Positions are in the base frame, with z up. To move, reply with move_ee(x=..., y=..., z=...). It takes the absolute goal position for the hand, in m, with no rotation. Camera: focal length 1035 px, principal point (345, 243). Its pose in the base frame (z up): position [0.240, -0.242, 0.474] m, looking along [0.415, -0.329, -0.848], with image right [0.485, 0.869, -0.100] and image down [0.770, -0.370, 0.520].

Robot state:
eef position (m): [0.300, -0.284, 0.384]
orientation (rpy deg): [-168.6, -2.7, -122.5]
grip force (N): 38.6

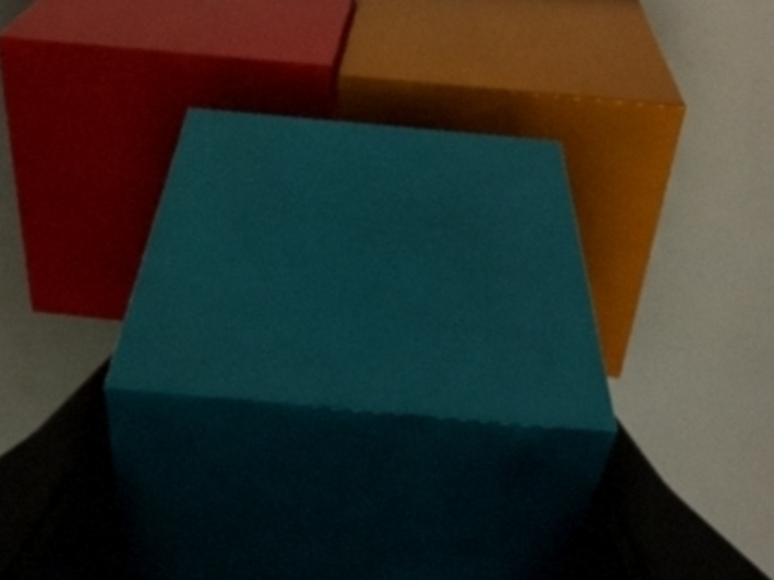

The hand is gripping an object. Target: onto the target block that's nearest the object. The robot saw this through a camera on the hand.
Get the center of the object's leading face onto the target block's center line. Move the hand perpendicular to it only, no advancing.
move_ee(x=0.308, y=-0.271, z=0.384)
